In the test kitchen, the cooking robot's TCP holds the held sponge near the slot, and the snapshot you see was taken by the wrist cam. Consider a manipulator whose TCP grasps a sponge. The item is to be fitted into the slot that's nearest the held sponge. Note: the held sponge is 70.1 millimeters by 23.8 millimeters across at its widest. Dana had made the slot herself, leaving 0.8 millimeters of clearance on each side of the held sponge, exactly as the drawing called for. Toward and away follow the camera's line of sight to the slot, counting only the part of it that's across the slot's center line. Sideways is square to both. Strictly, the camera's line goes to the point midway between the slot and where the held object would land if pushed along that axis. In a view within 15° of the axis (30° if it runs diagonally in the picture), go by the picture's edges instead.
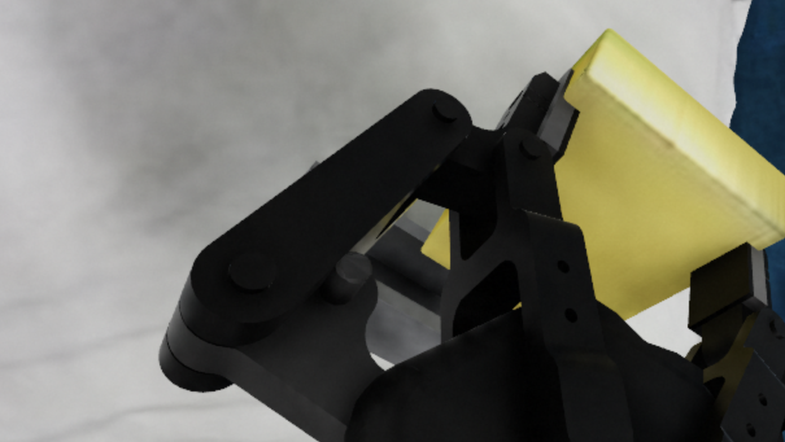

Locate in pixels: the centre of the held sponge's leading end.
[510, 278]
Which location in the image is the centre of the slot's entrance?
[425, 274]
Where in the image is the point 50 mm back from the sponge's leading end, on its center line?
[585, 220]
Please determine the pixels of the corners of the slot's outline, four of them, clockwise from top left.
[363, 205], [506, 293], [485, 342], [329, 252]
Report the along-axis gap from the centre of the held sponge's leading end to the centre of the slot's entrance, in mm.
33.9 mm
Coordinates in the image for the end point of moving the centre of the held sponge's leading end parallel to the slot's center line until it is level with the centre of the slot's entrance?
[471, 305]
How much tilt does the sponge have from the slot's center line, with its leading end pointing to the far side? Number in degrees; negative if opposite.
-1
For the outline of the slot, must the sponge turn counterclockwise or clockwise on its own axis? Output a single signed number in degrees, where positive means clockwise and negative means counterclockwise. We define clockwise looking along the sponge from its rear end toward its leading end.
-1
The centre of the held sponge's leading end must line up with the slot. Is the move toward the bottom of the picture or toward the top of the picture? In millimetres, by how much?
up, 22.1 mm
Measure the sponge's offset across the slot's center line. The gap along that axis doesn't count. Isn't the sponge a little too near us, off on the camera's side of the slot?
No
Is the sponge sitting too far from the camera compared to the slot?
Yes
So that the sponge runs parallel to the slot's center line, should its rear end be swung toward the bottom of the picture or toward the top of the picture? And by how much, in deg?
down, 2°
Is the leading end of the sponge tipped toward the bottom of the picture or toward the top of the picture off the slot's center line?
down
